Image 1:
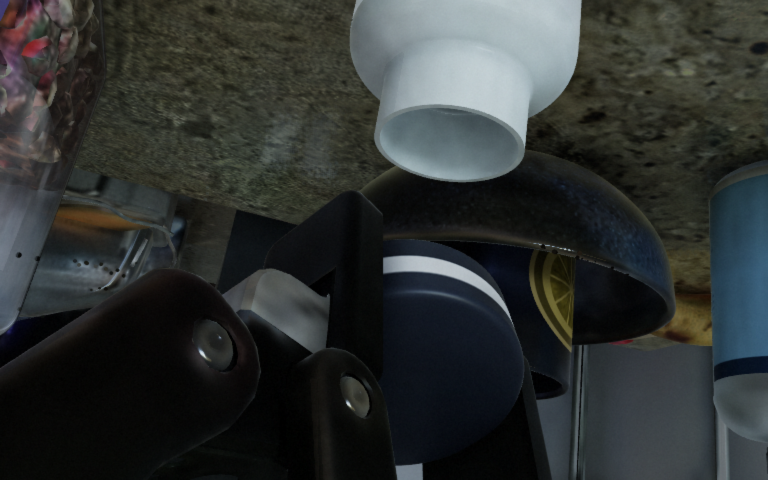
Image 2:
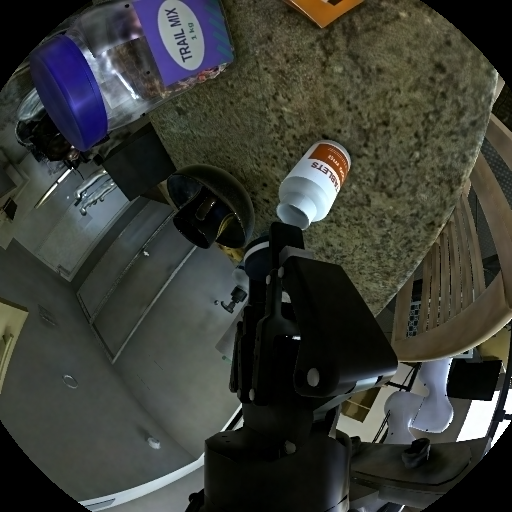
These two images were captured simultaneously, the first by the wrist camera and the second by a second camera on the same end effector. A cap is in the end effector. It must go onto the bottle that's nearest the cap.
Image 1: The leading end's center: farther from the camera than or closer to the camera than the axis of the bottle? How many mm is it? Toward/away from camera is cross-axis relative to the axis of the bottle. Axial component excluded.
Closer, 5.3 mm
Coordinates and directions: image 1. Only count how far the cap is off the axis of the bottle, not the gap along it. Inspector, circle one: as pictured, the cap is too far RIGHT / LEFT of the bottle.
Left
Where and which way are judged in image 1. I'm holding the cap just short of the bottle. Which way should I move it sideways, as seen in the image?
Right.
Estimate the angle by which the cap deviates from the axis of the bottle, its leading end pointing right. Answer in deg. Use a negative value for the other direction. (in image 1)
-11
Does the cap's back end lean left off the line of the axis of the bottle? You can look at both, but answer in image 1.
No
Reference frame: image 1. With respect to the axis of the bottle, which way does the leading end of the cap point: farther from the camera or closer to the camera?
Farther
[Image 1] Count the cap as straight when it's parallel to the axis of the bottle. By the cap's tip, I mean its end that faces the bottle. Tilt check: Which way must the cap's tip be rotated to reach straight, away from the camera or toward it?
The tip must be rotated 37° toward the camera.
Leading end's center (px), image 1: (397, 330)
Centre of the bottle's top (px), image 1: (448, 147)
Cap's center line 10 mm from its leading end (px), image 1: (402, 369)
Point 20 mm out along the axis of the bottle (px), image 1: (436, 234)
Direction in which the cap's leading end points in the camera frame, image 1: [-0.07, -0.53, 0.84]
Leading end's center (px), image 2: (270, 252)
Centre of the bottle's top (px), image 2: (292, 217)
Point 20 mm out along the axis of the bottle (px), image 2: (281, 234)
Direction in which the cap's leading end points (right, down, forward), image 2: [-0.10, -0.82, 0.57]
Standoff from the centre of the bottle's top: 41.9 mm
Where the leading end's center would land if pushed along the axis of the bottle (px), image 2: (295, 213)
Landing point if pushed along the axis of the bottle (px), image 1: (427, 131)
